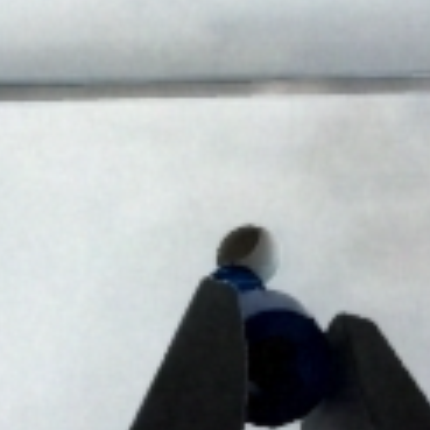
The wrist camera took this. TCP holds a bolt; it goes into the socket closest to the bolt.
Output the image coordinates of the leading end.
(231, 295)
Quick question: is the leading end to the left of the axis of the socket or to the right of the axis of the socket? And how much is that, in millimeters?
Left, 6 mm
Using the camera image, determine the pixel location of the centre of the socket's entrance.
(249, 257)
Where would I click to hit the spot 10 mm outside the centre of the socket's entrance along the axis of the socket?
(264, 277)
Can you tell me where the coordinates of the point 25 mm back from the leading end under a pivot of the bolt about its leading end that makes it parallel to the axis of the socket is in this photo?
(273, 363)
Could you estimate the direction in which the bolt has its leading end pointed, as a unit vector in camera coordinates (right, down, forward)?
[-0.23, -0.04, 0.97]
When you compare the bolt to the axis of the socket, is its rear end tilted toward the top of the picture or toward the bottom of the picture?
Up
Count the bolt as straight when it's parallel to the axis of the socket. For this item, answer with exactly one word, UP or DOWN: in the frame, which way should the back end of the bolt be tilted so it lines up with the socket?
DOWN
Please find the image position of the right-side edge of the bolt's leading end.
(263, 292)
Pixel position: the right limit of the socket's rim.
(281, 255)
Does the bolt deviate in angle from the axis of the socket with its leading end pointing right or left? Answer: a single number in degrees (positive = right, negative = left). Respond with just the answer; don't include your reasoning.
1.4
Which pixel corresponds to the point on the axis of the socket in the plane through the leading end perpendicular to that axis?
(275, 292)
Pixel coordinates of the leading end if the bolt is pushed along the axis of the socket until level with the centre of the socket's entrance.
(209, 259)
